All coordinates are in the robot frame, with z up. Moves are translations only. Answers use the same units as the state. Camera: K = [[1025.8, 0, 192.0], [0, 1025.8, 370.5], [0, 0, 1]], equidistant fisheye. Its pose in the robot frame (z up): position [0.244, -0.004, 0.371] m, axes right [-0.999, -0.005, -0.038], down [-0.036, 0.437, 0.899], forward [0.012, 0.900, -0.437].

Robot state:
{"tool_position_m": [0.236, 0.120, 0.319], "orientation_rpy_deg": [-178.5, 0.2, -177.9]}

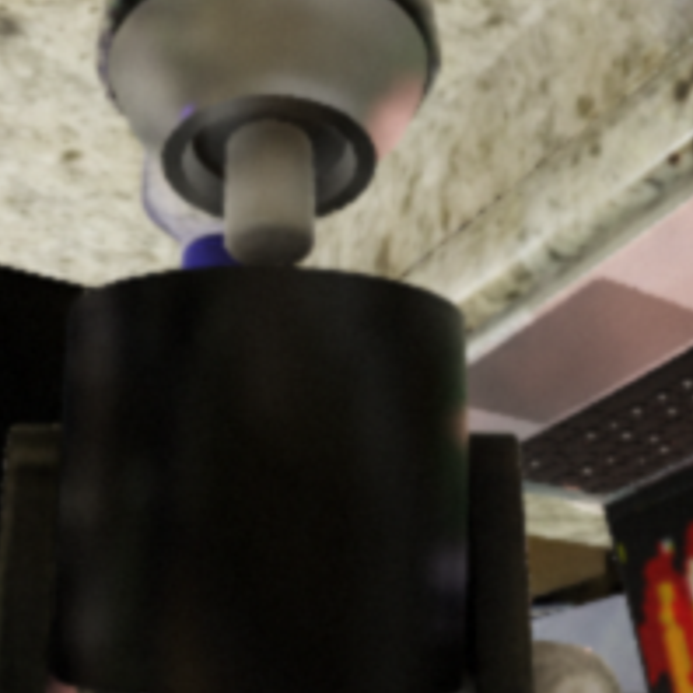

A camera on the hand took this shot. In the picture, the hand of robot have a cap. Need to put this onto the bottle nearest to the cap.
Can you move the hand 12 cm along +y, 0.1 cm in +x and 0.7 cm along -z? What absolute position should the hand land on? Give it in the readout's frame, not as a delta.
[0.237, 0.240, 0.312]
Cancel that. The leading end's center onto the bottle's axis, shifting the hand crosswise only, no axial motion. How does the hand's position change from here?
[0.000, -0.004, 0.000]
